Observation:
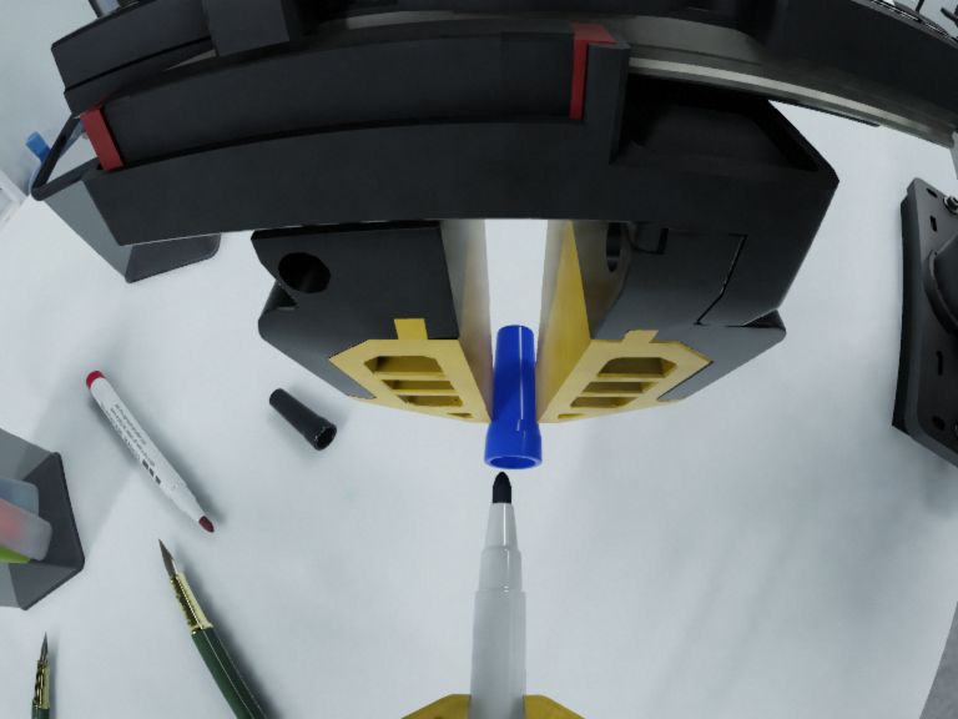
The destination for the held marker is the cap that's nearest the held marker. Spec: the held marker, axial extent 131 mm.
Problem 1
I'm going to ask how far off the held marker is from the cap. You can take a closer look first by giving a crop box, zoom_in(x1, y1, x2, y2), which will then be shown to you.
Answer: zoom_in(420, 410, 610, 600)
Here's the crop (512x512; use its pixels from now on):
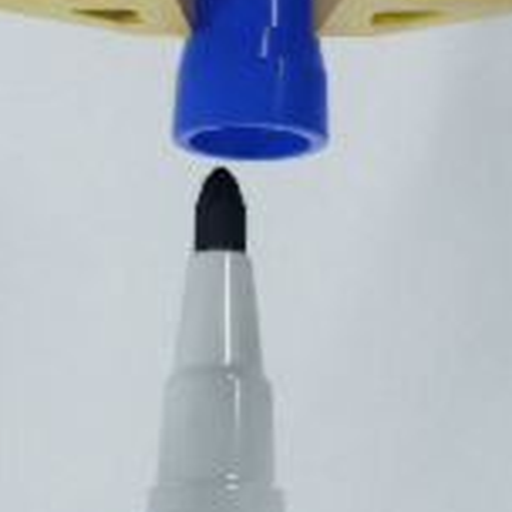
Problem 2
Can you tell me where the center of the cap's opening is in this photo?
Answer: x=250, y=143
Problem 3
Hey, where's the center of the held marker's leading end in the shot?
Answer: x=220, y=168
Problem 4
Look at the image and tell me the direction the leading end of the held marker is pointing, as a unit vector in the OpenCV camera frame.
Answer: [0.03, -0.82, 0.57]
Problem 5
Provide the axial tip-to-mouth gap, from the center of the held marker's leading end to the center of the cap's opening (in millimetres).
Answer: 1.7 mm
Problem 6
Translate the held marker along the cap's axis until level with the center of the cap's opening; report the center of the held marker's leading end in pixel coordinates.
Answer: x=221, y=149
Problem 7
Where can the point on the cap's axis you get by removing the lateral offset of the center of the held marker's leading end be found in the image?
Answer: x=249, y=162
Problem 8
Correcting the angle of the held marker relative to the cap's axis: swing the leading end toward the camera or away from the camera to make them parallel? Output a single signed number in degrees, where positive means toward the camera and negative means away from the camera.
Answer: +9
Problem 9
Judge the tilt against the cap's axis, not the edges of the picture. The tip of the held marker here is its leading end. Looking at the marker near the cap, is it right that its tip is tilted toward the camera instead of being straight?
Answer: No
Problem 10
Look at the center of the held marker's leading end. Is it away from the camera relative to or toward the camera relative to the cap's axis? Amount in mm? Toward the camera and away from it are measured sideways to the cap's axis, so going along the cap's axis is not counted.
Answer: Away, 2.3 mm
